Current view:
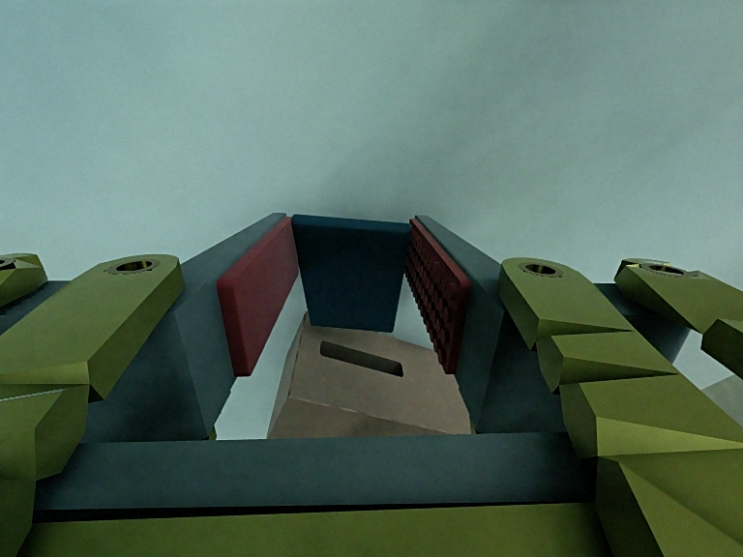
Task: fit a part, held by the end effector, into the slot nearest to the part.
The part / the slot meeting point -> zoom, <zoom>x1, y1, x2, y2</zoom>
<zoom>200, 190, 510, 500</zoom>
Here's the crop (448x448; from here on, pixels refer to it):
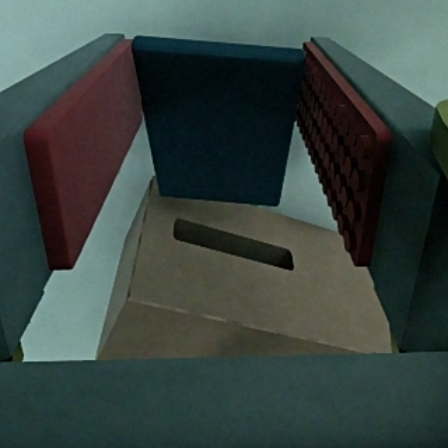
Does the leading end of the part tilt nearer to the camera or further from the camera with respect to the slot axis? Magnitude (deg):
23° further
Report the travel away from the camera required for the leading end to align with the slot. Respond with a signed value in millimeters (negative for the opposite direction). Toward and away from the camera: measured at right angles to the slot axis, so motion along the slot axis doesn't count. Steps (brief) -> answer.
Leading end at (219, 196), slot at (235, 244)
Gap along the axis ≈ 12.8 mm
Pushed straight in, it lands at (205, 222)
Its miss has a component of 3.2 px further from the camera
Scale that way ≈ 2.0 px/mm
Offset = 3.2 / 2.0 = 1.6 mm
So: -1.6
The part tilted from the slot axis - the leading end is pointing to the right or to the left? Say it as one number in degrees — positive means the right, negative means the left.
14
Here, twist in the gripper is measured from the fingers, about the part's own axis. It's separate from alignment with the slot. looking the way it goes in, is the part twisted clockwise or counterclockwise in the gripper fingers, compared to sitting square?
clockwise
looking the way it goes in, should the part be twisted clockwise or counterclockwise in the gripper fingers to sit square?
counterclockwise
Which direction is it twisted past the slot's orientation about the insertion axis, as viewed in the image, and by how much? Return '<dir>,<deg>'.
clockwise,4
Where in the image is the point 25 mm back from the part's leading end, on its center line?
(219, 149)
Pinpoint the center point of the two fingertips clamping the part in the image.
(218, 83)
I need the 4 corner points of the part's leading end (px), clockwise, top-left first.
(161, 185), (279, 195), (279, 208), (158, 197)
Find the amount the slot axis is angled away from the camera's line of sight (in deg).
47
